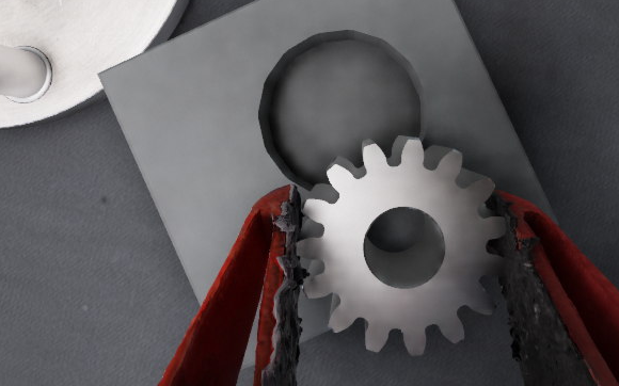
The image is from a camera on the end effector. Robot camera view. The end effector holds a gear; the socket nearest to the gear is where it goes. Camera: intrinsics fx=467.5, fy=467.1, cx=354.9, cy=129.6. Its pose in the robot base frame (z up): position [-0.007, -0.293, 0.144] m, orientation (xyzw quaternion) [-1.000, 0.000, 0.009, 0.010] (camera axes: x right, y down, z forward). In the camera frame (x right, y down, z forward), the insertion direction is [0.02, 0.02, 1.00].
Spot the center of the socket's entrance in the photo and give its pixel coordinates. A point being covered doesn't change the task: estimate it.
(342, 114)
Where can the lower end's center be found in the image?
(393, 221)
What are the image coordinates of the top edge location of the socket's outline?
(342, 29)
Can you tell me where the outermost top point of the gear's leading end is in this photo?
(393, 135)
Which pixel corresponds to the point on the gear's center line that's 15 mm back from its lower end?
(399, 235)
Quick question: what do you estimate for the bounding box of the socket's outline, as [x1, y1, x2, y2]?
[259, 30, 426, 198]
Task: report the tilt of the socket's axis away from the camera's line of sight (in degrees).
4
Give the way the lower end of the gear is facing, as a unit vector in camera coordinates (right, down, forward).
[0.00, 0.00, 1.00]
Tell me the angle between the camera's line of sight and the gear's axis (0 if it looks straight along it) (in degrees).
12
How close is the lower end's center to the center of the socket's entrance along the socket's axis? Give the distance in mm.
Unclear when looking along the axis: roughly 1 to 14 mm. A look from the side would help.
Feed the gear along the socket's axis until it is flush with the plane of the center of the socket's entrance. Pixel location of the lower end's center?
(392, 217)
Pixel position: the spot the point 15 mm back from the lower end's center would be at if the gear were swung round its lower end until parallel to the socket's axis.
(398, 233)
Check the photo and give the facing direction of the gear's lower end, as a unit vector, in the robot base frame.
[-0.01, 0.02, -1.00]
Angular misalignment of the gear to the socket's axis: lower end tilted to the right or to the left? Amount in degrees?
1° left
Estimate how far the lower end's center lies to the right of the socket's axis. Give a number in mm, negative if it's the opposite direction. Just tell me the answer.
13
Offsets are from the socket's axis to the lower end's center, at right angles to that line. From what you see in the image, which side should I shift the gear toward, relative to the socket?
The left
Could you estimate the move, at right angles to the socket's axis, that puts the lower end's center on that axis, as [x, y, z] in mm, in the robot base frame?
[-12.8, 26.8, 0.0]
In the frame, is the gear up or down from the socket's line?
It's down from the line in the frame.
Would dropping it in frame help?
No
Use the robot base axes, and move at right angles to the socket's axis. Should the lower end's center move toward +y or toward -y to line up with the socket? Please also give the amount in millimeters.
27 mm +y
